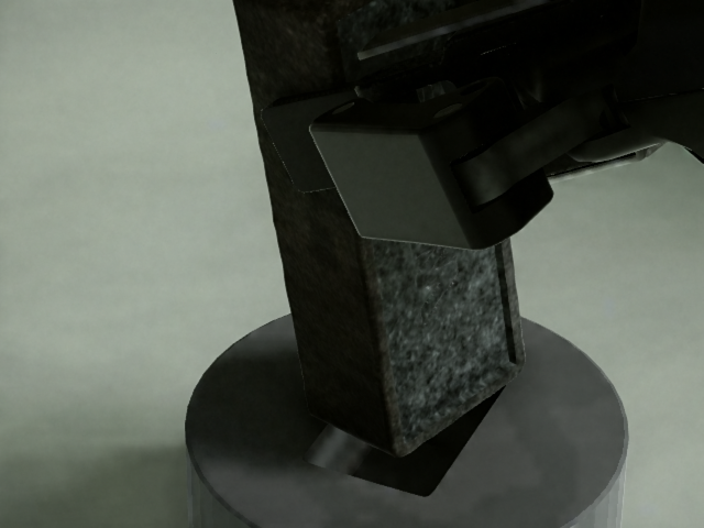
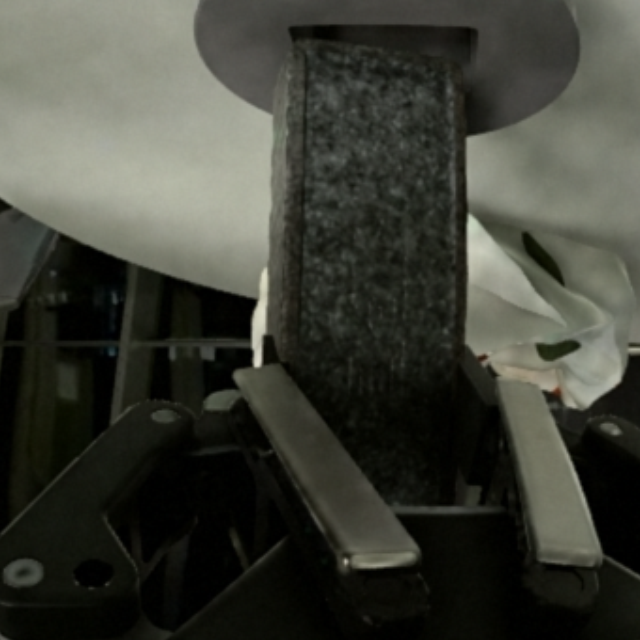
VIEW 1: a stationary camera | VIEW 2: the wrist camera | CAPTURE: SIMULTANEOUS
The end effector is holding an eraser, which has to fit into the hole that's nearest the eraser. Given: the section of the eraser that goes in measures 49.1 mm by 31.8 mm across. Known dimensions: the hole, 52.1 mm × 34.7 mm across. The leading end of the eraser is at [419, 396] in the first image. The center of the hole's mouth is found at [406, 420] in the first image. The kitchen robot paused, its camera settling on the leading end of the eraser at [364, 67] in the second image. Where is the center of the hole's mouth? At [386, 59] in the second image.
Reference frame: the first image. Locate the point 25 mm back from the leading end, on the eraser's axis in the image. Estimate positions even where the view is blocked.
[407, 315]

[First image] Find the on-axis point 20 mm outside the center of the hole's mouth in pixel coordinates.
[408, 356]

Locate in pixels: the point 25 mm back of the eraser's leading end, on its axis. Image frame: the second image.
[365, 148]

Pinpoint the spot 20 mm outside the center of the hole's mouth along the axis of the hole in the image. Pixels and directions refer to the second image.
[384, 117]

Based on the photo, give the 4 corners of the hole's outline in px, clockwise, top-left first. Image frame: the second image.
[286, 25], [479, 27], [472, 92], [308, 88]

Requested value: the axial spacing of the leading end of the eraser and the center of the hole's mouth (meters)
0.004

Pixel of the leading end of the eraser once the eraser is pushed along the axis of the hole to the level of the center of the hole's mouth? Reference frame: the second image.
[365, 57]

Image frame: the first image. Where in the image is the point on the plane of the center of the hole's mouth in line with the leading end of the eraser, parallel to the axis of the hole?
[419, 407]

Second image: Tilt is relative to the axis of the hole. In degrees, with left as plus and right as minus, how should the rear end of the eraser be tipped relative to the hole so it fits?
+3.1°

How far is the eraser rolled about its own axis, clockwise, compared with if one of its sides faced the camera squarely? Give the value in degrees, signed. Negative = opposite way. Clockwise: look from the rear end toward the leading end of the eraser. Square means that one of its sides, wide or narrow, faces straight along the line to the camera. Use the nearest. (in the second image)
15.7

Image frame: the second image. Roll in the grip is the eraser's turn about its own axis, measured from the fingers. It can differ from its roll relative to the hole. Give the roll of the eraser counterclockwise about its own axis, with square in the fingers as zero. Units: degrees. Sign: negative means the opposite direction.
-5.7

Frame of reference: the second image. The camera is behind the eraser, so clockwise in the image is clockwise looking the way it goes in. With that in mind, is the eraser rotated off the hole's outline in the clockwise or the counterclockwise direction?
It's rotated off in the clockwise direction.

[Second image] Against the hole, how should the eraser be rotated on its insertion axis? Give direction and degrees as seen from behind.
Anticlockwise 21.0°

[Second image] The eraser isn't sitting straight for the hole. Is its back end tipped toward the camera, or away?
Away

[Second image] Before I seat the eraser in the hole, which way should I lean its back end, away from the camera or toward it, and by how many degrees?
Toward the camera, by 7.9 degrees.

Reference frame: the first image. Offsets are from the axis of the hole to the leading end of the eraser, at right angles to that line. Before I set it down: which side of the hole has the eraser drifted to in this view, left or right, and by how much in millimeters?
Right, 3 millimeters

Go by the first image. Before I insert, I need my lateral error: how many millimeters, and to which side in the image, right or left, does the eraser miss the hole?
3 mm, right

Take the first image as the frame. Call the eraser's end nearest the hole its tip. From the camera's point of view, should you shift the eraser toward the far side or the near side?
The near side
